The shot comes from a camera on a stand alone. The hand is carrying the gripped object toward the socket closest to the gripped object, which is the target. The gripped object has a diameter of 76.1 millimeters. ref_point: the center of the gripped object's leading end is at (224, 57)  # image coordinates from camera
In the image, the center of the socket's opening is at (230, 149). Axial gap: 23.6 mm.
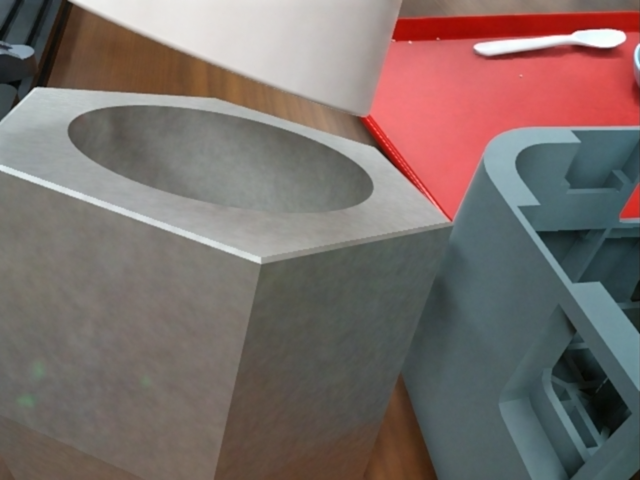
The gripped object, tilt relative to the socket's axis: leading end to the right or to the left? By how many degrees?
9° left
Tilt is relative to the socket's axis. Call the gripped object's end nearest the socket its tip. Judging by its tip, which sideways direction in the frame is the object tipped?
Left
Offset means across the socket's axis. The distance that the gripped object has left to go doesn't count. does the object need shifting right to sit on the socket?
yes
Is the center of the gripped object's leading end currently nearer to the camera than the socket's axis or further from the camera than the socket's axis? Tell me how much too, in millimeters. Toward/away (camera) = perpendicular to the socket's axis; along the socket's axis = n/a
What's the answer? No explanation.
3.5 mm nearer
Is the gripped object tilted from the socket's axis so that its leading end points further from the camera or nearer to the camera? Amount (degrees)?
5° nearer
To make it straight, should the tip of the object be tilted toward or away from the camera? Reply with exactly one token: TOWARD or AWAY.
AWAY
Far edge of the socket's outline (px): (234, 115)
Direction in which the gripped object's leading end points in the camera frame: [-0.37, 0.88, 0.28]
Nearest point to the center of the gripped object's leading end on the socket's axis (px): (246, 60)
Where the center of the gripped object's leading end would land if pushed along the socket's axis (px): (209, 149)
